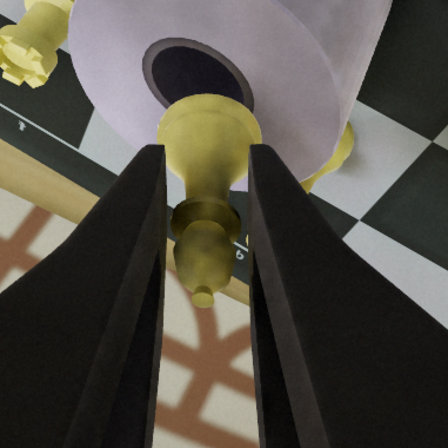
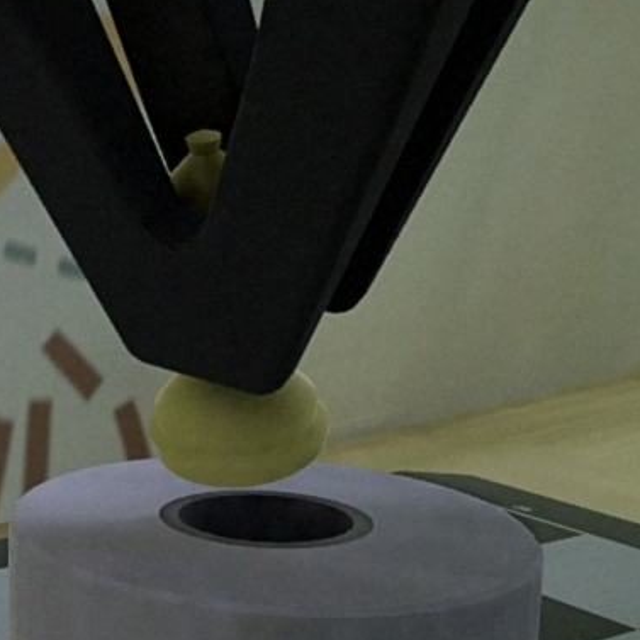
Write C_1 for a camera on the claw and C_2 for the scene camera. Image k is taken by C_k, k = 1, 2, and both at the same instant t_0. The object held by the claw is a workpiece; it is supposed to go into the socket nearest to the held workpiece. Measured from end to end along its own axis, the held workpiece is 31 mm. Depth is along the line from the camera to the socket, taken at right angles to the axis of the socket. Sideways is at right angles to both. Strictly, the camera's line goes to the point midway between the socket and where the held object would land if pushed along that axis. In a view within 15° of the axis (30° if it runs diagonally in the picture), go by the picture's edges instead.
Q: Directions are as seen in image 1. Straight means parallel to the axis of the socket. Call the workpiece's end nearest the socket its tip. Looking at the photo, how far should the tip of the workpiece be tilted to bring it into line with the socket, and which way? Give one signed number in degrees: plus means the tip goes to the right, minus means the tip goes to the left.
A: 18°
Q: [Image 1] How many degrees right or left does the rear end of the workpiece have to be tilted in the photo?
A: 18° left.
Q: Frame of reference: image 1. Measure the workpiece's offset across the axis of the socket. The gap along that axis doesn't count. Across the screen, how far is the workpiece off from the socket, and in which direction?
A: 5.8 mm to the right
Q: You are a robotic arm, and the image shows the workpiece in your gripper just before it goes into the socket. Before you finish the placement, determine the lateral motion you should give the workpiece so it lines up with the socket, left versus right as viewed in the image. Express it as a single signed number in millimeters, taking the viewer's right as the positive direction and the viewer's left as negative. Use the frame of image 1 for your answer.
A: -5.8 mm
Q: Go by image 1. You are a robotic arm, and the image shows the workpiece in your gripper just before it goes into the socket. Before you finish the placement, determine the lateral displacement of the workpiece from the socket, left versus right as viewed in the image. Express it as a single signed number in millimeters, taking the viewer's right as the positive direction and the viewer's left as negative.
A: +5.8 mm
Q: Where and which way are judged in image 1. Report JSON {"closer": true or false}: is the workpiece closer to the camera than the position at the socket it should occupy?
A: {"closer": true}
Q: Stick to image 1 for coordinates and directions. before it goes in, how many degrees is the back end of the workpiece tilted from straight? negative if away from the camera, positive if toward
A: +15°
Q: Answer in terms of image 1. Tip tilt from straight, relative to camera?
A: 15° away from the camera.
